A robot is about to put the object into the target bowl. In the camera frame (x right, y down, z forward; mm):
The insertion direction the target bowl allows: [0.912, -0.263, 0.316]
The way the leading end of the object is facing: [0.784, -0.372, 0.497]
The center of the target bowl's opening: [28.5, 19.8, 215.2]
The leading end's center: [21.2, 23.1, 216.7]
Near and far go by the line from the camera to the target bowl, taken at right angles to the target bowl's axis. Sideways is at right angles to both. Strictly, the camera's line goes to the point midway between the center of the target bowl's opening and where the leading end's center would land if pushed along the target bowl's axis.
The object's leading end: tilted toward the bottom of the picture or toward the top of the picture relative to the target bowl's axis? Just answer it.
Up
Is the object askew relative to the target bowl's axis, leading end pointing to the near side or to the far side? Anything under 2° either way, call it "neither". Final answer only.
Far side
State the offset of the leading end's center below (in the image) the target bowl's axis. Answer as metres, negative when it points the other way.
0.0005
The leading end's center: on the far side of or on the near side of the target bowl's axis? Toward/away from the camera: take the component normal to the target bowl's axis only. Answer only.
Far side
